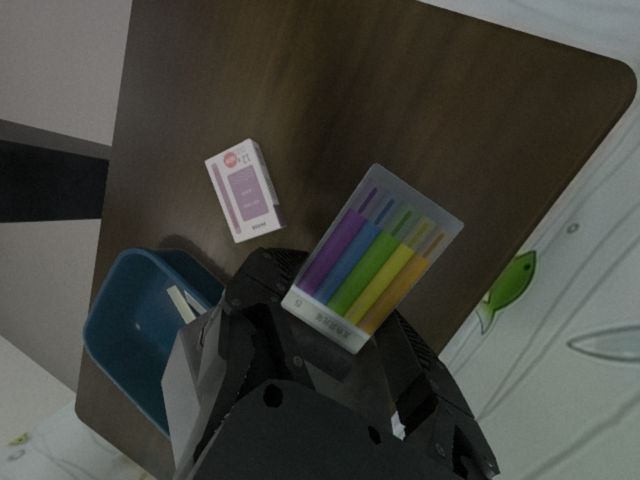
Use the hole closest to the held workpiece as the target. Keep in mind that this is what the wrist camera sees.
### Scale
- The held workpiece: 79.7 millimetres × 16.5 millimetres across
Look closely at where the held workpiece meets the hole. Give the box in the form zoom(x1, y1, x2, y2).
zoom(170, 60, 500, 390)
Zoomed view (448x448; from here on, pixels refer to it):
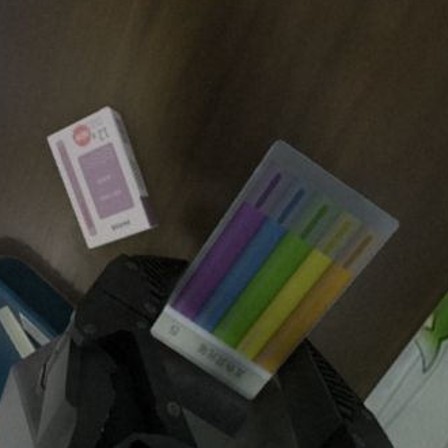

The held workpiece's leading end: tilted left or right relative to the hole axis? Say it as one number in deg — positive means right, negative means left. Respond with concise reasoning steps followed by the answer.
Leading end at (199, 360)
50 mm back along its center line: (244, 301)
If it were straight, that would be at (235, 297)
The difference has a component of 9.8 px right
At about 1.68 px/mm, that's 9.8 / 1.68 = 5.8 mm
Its back end leans asin(5.8 / 50) = 7° that way, so its leading end points left
Answer: -7

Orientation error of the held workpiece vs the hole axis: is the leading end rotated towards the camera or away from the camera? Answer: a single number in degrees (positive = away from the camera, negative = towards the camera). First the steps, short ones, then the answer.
If it were straight, the held workpiece would be seen about 54° from end-on
It's seen about 59° from end-on
Its back end leans 59 - 54 = 5° away from the camera, so its leading end points towards the camera
Answer: -5

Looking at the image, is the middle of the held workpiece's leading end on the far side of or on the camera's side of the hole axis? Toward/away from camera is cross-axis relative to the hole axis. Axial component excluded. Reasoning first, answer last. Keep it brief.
Leading end at (199, 360), hole at (180, 387)
Gap along the axis ≈ 5.5 mm
Pushed straight in, it lands at (196, 366)
Its miss has a component of 25.6 px away from the camera
Scale that way ≈ 1.14 px/mm
Offset = 25.6 / 1.14 = 22.5 mm
Answer: Far side

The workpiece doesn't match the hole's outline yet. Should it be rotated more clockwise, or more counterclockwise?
It should be rotated more clockwise.

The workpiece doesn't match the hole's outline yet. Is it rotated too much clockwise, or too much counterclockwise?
It's rotated too much counterclockwise.
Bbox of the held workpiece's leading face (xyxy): [145, 321, 250, 402]
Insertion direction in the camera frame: [-0.44, 0.87, 0.24]
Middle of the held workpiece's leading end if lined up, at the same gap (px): (184, 380)
